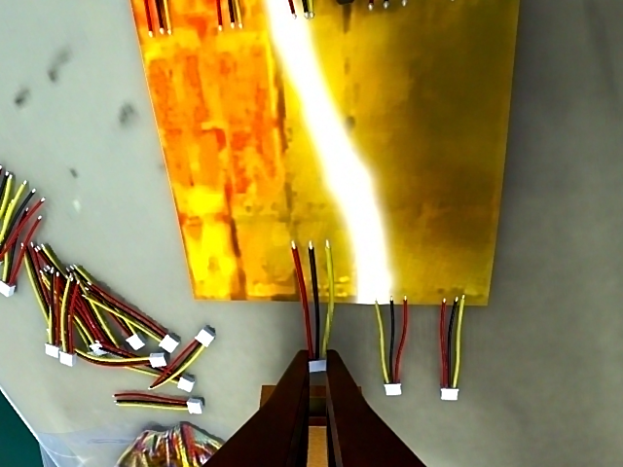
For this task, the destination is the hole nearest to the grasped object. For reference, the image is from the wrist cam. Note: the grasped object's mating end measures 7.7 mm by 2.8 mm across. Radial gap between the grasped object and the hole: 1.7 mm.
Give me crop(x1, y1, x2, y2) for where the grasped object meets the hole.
crop(240, 290, 400, 450)
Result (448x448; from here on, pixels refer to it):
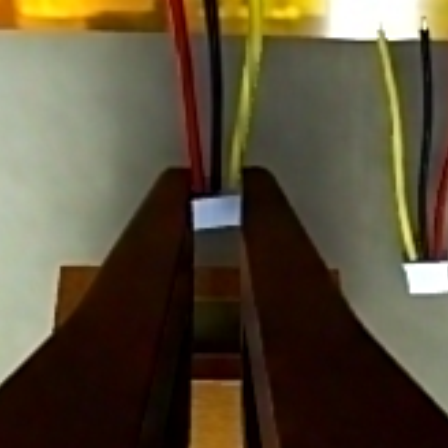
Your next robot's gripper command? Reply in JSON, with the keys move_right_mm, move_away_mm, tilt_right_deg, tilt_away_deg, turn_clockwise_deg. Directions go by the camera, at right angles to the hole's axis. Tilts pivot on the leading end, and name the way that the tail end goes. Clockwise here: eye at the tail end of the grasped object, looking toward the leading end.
{"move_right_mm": 0.1, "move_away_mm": -4.8, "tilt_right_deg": 1, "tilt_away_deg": 1, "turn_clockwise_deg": 7}
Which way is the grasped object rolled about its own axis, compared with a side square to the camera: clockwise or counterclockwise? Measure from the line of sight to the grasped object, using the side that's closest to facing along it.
Counterclockwise
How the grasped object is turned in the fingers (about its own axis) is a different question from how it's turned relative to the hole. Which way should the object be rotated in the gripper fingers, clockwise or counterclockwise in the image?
Clockwise
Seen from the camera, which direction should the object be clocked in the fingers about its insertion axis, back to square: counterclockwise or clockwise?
clockwise
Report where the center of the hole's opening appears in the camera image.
[208, 326]
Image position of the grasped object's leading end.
[214, 218]
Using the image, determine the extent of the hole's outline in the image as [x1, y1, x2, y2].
[161, 300, 256, 354]
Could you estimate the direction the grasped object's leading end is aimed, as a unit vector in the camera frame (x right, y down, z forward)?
[-0.01, 0.78, 0.62]
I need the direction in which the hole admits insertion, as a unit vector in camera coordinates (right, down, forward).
[-0.03, 0.80, 0.60]
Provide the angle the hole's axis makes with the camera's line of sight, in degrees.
27
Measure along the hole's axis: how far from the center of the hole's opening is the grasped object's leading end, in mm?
14.9 mm
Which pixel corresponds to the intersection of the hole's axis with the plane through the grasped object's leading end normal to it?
[212, 257]
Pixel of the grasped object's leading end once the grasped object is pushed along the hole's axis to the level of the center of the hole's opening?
[210, 287]
